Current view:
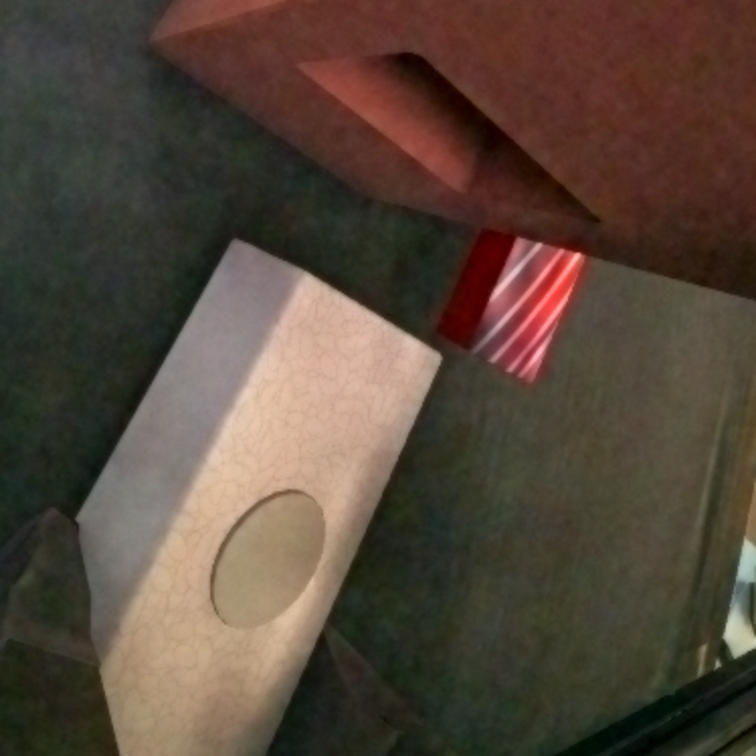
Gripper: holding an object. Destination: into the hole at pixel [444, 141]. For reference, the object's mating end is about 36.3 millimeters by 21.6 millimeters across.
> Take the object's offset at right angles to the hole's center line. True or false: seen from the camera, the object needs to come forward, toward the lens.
True
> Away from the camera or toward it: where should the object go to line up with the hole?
Toward it
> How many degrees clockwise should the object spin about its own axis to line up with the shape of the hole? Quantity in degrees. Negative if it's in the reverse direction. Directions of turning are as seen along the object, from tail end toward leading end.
-4.1
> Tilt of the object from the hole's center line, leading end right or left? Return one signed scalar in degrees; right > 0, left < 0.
-0.1
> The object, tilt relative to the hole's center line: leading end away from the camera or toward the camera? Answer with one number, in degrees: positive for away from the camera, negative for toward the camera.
3.0
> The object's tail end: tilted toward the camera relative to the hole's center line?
Yes
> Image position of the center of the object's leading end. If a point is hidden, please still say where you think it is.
[339, 295]
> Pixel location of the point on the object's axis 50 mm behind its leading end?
[188, 595]
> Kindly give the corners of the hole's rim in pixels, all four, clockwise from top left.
[292, 63], [416, 51], [604, 224], [460, 194]
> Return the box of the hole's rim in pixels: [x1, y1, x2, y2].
[292, 51, 604, 224]
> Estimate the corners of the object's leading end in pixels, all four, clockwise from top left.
[231, 235], [305, 270], [446, 356], [362, 313]
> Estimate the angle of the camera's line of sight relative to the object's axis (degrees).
87.6°
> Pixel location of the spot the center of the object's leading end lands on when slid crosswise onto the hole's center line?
[361, 310]
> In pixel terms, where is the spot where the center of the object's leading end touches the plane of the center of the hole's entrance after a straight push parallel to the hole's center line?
[403, 167]
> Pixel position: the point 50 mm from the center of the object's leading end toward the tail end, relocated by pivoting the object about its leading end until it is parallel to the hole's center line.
[192, 587]
